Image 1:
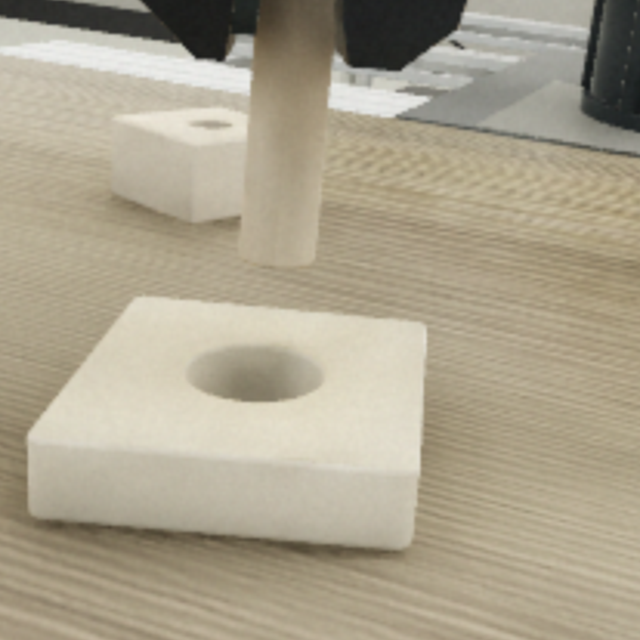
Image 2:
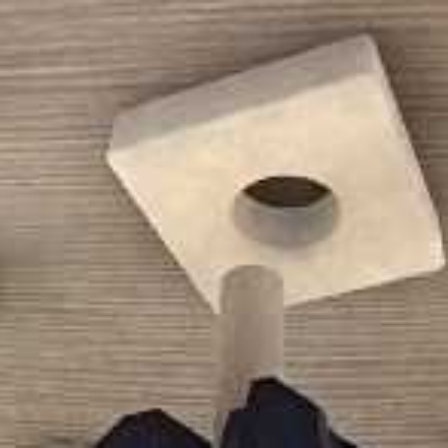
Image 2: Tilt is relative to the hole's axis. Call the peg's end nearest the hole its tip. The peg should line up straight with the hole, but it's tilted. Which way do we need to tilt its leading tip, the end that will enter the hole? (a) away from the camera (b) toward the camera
a
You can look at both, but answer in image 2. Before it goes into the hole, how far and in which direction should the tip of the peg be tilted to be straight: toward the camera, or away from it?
4° away from the camera
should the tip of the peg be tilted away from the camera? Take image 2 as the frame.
yes
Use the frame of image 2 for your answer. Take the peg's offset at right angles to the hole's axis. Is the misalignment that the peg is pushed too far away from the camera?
No
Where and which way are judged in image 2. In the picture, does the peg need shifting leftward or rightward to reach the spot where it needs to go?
It needs shifting rightward.
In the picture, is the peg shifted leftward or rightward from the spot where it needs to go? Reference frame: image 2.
It's shifted leftward.
